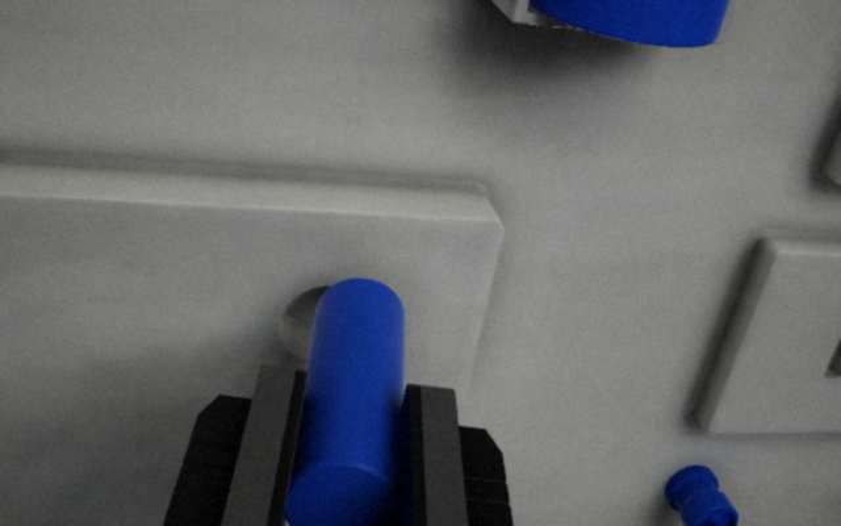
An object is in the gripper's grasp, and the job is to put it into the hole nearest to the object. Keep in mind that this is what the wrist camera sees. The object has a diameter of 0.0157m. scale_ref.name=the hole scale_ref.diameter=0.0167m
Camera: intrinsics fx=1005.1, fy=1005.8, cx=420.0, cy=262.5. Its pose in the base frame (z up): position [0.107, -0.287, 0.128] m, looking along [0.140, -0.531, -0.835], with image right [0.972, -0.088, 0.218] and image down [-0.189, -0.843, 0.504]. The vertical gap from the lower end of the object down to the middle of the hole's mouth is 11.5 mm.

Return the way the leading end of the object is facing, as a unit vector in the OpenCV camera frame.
[0.00, -0.48, 0.88]
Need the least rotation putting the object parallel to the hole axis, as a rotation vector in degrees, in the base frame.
[4, 12, 0]
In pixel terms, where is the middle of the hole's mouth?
(325, 324)
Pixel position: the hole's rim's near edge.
(314, 288)
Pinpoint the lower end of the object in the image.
(360, 315)
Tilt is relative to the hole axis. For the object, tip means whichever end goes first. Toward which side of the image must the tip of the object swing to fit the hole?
Left
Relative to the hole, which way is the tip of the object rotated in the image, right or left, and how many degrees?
Right, 12 degrees
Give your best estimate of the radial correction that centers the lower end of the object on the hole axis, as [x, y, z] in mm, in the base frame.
[-5.8, -8.4, 0.0]
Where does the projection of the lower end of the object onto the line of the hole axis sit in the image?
(334, 360)
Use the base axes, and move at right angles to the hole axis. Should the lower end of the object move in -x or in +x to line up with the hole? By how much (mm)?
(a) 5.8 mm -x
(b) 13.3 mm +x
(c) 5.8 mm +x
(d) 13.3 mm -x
a
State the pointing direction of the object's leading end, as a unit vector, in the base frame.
[0.21, -0.07, -0.98]
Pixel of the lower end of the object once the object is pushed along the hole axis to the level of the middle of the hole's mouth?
(350, 281)
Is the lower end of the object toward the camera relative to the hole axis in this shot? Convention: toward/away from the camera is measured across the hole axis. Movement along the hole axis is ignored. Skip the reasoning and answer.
yes
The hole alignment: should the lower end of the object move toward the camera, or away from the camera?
away
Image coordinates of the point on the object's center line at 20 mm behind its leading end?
(354, 381)
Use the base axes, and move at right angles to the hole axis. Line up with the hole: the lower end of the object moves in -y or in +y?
-y
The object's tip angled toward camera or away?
away
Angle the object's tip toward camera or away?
toward
